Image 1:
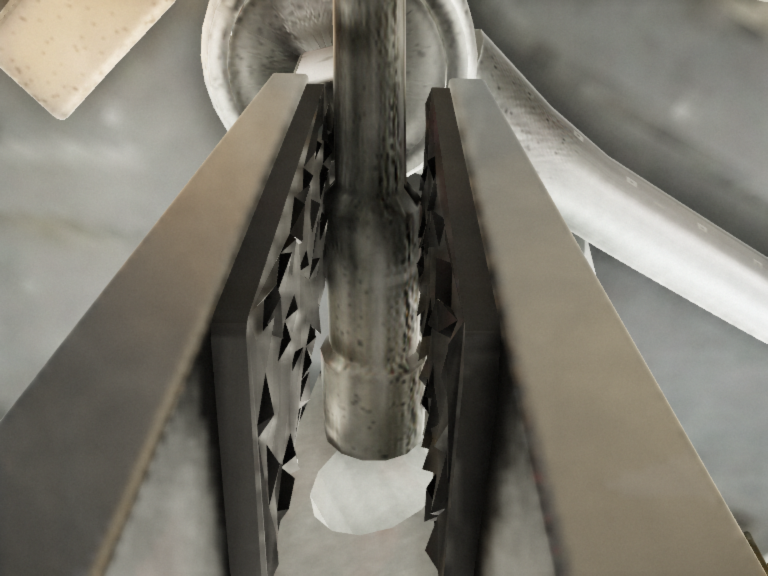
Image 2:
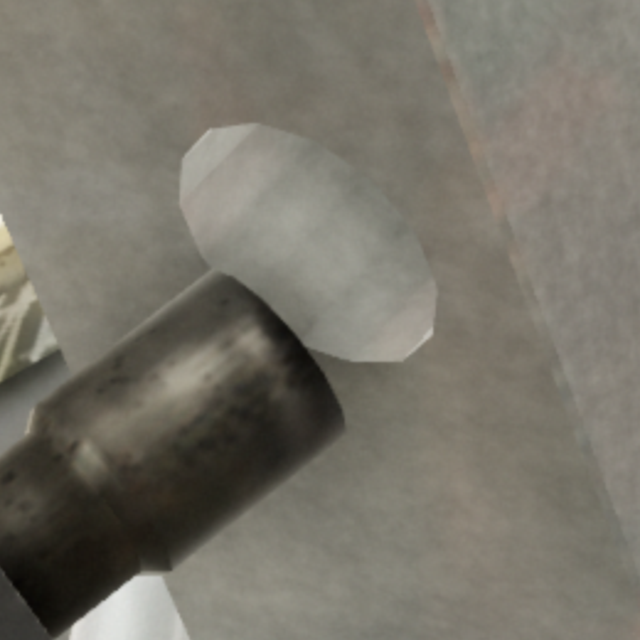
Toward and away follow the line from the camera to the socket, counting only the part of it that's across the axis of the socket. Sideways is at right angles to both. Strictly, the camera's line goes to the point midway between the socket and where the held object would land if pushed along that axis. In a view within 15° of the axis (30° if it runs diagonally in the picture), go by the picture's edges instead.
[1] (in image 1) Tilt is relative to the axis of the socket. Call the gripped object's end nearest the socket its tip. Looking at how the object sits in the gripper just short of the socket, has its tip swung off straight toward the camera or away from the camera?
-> Its tip has swung 7° away from the camera.
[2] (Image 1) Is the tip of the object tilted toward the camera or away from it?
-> away
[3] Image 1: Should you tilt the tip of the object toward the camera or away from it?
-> toward
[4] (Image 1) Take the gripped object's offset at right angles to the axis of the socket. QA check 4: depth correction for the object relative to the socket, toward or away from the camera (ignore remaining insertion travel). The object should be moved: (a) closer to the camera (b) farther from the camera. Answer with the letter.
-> a
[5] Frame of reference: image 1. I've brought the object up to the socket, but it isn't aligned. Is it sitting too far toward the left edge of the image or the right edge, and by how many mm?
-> The right edge, 3 mm
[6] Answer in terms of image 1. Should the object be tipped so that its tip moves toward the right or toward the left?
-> Its tip should move toward the right.
